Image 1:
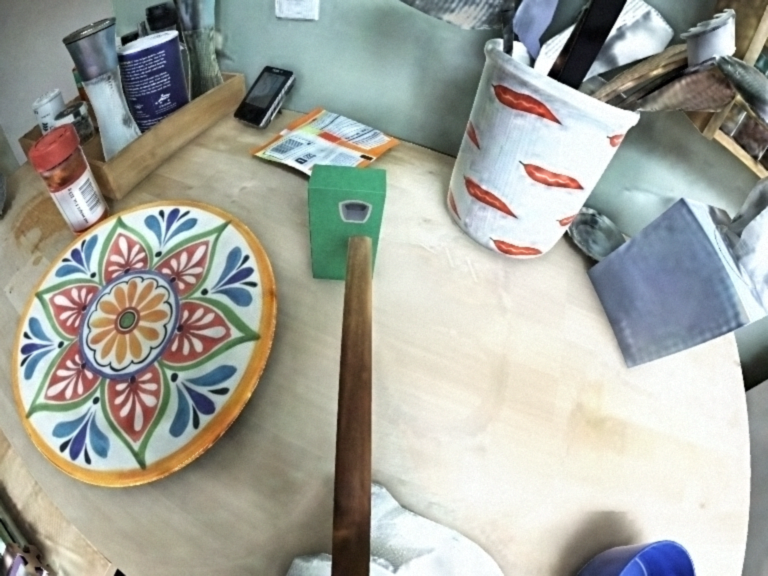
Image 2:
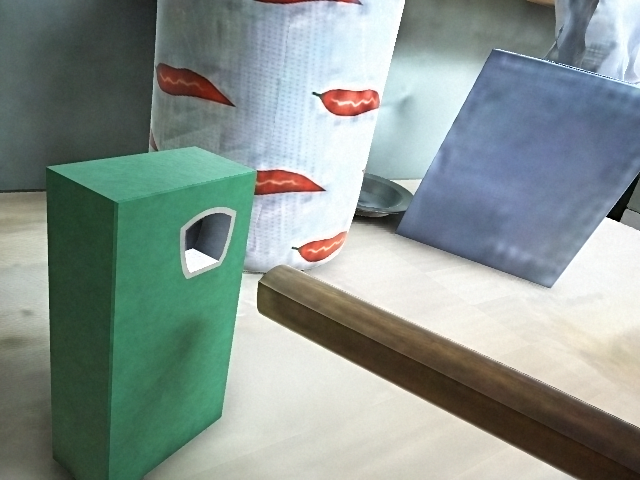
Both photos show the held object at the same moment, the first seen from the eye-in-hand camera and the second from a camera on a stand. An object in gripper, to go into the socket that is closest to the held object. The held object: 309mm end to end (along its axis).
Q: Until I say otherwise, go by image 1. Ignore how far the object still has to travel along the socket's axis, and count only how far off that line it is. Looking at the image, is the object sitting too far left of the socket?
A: No
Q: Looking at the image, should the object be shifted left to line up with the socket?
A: Yes
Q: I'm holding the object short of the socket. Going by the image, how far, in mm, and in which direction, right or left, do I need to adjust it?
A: 4.8 mm, left
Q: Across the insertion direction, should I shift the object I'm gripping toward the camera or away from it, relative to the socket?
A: I should shift it toward the camera.
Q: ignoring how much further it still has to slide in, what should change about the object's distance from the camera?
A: make it closer
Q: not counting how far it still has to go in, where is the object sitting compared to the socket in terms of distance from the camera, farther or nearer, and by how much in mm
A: farther, 7.3 mm
